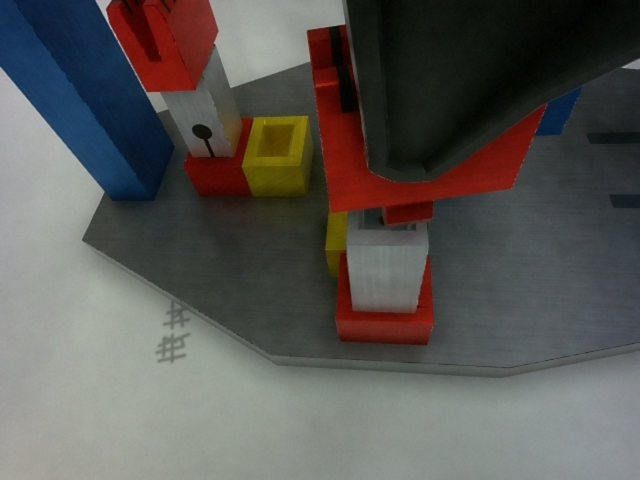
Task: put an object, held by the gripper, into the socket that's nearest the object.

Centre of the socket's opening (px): (386, 213)
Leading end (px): (405, 219)
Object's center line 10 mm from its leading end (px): (408, 195)
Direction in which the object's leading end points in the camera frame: [0.10, 0.56, 0.82]
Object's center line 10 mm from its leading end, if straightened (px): (407, 195)
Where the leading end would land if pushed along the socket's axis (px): (405, 220)
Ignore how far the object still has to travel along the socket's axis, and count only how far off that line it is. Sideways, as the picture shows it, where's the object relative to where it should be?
Too far right
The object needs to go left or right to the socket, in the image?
Left
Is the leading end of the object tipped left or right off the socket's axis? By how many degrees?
0°
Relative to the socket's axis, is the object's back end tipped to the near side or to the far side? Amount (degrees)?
1° to the far side
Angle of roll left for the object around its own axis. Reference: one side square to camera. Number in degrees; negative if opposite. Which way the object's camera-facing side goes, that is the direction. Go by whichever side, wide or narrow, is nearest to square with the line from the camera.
-17
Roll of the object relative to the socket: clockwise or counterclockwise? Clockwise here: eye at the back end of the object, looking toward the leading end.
Counterclockwise
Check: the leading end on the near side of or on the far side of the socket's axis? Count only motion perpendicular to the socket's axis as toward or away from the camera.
Near side
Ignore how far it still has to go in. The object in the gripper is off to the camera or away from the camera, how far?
To the camera, 2 mm.
